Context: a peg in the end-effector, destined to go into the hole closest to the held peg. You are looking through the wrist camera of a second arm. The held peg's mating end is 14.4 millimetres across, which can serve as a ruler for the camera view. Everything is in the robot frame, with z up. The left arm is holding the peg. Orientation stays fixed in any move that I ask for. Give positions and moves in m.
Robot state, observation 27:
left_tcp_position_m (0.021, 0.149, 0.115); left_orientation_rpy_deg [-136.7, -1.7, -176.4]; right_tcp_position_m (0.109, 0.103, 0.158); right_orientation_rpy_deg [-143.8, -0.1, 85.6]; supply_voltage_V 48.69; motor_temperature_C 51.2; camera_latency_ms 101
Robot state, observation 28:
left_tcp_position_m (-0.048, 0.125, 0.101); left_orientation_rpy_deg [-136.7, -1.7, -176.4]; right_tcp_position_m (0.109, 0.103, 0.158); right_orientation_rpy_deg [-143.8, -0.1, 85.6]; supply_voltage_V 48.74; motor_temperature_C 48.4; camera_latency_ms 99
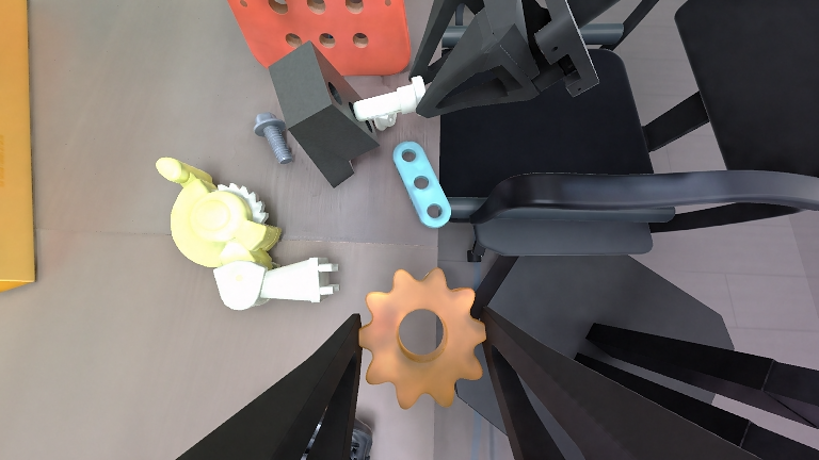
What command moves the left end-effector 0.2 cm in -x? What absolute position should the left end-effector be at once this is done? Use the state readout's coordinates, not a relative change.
(-0.050, 0.125, 0.101)
